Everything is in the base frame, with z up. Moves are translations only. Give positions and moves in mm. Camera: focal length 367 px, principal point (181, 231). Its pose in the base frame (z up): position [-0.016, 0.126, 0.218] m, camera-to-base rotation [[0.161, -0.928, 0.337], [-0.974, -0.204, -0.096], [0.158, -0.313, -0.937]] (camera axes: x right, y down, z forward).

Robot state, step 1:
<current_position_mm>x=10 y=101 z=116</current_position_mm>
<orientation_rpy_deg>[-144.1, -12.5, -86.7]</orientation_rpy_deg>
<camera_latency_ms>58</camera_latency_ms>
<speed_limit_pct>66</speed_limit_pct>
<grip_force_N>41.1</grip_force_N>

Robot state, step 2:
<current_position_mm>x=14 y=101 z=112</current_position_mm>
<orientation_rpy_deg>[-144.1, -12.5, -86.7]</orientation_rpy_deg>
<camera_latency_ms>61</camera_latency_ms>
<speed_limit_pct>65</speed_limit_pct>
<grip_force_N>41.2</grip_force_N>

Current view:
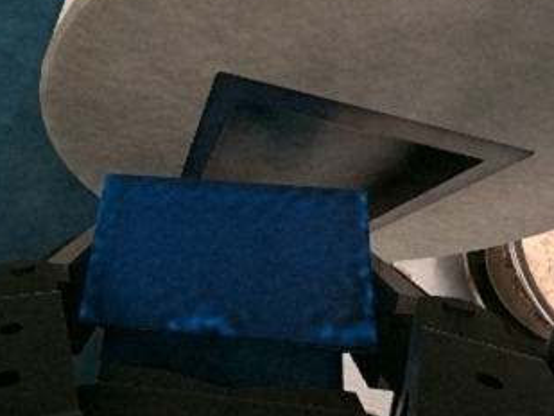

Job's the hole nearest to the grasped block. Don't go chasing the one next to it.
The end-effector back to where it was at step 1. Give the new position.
x=10 y=101 z=116
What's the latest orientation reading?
[-144.1, -12.5, -86.7]
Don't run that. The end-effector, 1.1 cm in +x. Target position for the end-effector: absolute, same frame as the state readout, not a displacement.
x=25 y=101 z=112
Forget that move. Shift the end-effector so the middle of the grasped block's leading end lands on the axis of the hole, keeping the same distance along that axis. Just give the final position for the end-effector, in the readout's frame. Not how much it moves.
x=14 y=79 z=119
